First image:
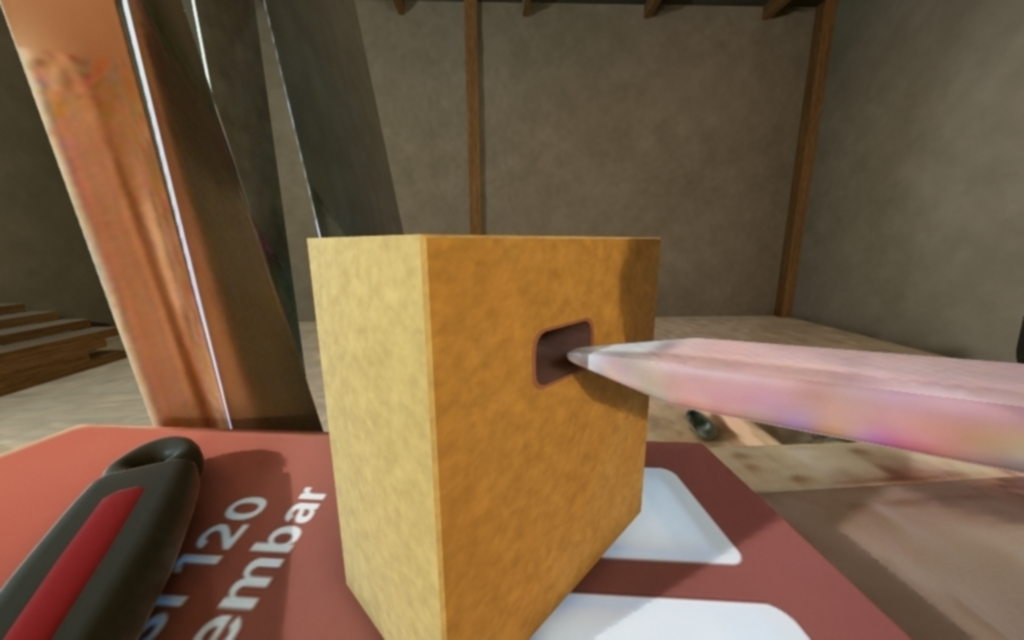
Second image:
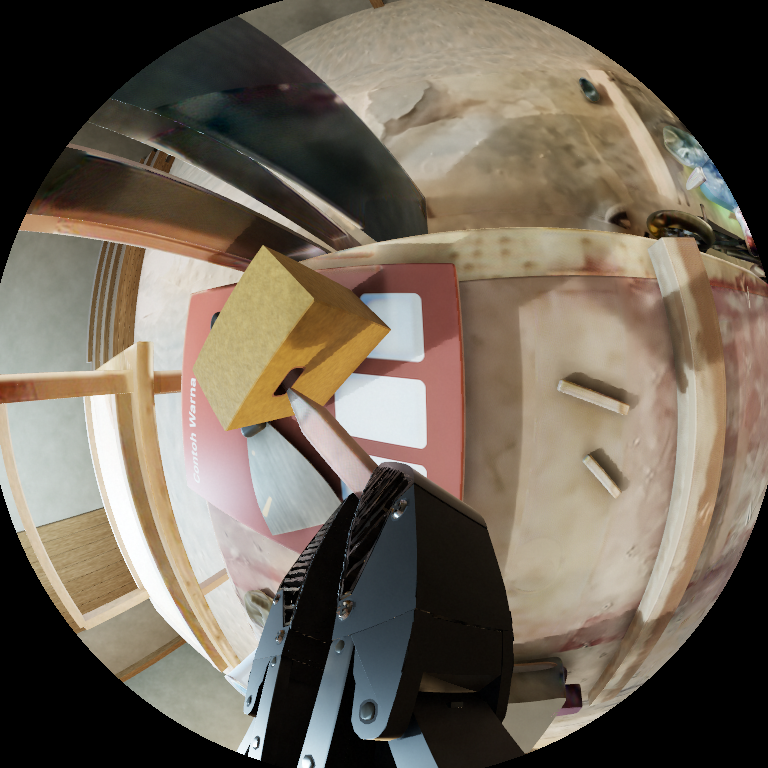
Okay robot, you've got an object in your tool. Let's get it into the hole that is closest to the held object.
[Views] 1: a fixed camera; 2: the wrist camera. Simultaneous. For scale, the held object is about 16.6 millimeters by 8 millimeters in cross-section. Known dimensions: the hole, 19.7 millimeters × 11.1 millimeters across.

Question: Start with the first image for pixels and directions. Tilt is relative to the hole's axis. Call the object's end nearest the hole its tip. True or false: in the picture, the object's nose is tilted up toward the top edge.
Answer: False
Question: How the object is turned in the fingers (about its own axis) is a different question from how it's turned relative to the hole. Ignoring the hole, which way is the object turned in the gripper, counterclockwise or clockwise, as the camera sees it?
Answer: It's turned counterclockwise in the gripper.
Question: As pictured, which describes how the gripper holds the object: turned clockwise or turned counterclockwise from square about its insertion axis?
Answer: It's held turned counterclockwise from square.
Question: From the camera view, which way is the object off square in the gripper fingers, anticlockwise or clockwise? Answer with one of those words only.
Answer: anticlockwise
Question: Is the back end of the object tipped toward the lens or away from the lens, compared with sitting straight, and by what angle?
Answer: Away from the lens, 2°
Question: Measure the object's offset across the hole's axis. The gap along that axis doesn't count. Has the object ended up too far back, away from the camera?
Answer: No
